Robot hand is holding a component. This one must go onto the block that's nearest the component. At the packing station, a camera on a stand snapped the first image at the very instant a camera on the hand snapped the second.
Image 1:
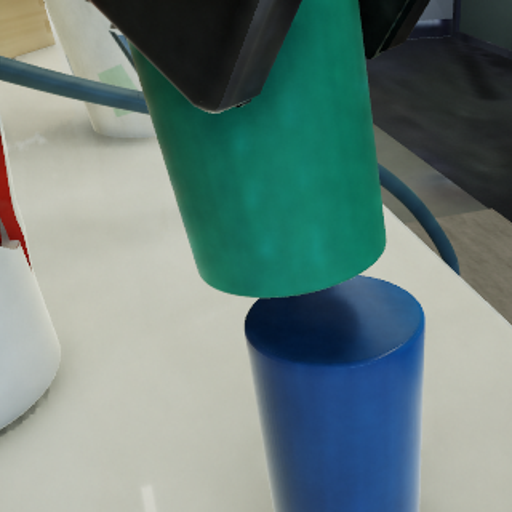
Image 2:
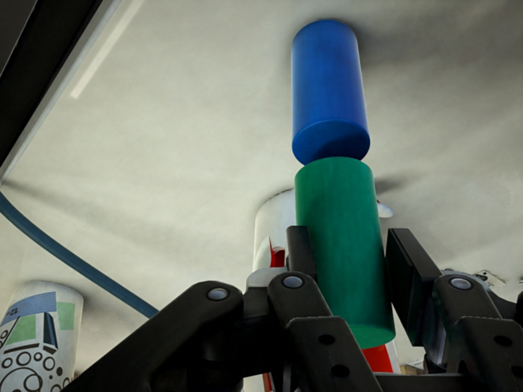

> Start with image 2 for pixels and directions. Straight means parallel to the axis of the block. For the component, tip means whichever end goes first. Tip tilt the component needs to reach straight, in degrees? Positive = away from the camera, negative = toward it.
+6°

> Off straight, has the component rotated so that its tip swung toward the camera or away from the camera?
Toward the camera

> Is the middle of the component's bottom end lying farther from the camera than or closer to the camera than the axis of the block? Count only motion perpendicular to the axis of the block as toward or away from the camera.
Farther

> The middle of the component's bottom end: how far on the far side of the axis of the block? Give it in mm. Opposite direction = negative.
+6

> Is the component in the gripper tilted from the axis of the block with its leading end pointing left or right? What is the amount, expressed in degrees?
Left, 1°
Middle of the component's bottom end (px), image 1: [293, 253]
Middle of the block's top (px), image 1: [335, 314]
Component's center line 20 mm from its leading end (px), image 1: [266, 123]
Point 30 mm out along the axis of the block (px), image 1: [323, 125]
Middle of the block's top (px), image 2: [330, 147]
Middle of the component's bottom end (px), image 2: [333, 178]
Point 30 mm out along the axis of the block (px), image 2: [335, 212]
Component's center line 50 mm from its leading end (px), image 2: [345, 306]
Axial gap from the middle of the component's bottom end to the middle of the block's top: 10 mm
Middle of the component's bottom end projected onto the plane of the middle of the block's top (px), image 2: [331, 158]
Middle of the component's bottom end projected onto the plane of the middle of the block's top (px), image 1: [299, 307]

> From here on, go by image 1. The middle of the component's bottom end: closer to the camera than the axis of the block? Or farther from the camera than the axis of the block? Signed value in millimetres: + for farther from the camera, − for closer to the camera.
+3

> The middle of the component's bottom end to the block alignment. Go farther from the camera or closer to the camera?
Closer
